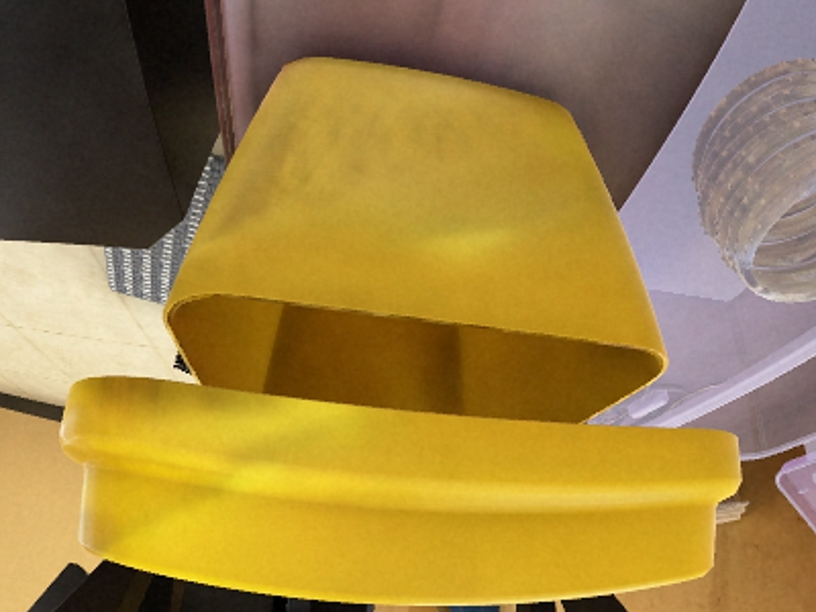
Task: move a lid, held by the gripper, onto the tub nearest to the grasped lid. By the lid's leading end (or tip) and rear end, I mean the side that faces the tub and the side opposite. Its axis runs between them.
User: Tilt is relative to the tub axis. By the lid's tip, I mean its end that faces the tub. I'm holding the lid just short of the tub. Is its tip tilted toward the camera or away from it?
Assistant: Away from the camera.
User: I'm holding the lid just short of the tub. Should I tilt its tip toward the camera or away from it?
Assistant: Toward the camera.
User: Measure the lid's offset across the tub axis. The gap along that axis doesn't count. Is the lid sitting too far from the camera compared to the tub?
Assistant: No
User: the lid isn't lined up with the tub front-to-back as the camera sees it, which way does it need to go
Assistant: back, away from the camera
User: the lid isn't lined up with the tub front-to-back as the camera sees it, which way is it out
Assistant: forward, toward the camera
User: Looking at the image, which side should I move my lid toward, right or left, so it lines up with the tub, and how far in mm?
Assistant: Right, 1.1 mm
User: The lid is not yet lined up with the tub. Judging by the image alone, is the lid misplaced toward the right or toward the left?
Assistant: Toward the left
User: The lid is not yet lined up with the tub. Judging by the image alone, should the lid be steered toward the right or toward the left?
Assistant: Toward the right
